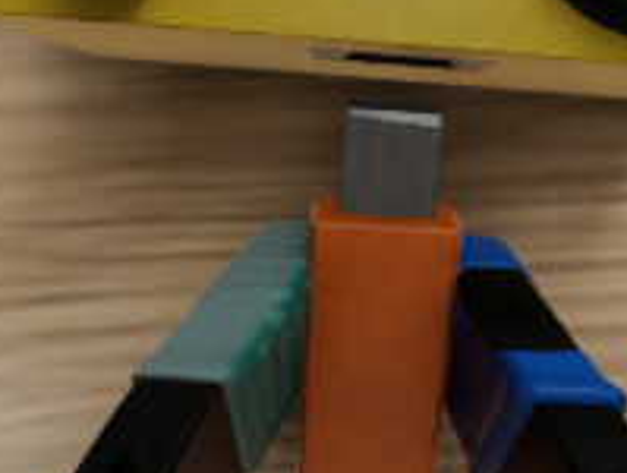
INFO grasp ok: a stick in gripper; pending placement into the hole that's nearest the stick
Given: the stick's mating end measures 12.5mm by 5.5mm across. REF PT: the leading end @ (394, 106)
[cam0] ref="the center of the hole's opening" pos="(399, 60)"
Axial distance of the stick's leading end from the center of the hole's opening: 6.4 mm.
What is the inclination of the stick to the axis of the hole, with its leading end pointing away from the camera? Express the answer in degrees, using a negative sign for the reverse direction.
-14.4

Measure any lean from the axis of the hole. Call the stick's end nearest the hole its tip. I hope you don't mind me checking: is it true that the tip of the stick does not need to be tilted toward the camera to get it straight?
Yes

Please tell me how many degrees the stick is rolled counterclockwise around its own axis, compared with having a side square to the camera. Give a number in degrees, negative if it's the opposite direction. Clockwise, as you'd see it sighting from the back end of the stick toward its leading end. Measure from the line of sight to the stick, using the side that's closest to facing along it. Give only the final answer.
-2.3

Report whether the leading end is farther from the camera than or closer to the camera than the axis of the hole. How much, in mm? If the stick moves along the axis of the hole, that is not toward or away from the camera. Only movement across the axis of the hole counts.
Unclear from this view: somewhere between 18.0 mm closer and 2.0 mm closer. A closer look or another angle would help.

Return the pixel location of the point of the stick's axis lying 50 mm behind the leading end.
(368, 436)

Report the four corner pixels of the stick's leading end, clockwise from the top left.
(347, 98), (441, 105), (445, 114), (344, 107)

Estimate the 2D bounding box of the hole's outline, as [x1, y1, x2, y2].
[345, 52, 458, 67]

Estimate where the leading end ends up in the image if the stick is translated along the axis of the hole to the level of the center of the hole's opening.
(398, 56)

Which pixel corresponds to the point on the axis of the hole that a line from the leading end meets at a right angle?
(396, 108)

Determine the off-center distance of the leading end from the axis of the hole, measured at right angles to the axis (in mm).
4.5 mm
